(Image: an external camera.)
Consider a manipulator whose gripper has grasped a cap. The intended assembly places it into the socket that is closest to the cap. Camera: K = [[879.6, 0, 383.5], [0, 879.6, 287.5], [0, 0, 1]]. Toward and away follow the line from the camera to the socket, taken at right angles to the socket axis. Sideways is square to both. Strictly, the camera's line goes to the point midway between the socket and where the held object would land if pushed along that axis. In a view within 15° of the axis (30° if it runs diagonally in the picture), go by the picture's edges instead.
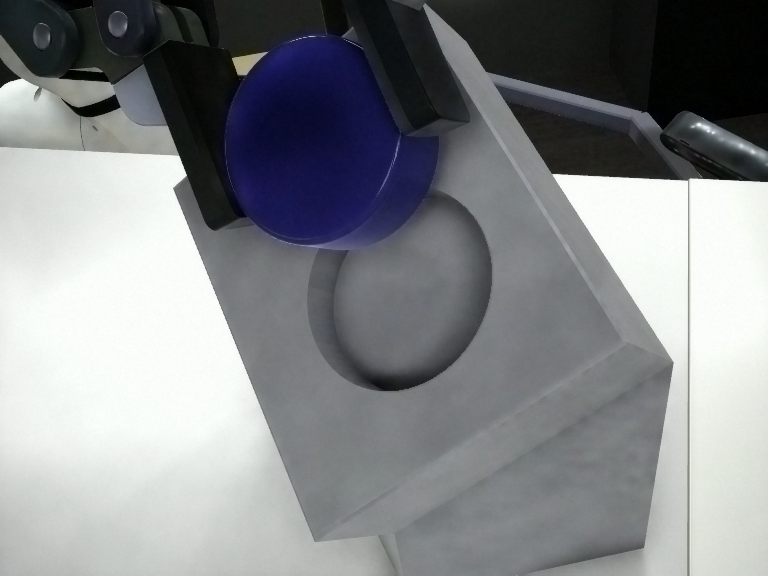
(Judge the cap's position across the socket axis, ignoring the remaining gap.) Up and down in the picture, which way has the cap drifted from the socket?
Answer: Up
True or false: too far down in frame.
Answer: False
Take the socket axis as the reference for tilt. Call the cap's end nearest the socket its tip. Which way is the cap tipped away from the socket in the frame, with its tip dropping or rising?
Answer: rising
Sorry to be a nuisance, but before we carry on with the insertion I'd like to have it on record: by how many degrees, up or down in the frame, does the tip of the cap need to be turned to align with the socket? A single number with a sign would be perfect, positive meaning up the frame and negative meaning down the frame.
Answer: -9°
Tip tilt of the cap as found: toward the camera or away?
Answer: As found, the tip is tilted 8° away from the camera.
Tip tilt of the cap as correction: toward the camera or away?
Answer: As correction, the tip should be tilted 8° toward the camera.
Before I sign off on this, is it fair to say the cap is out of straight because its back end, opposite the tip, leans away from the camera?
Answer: No
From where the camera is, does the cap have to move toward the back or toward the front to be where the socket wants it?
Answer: front
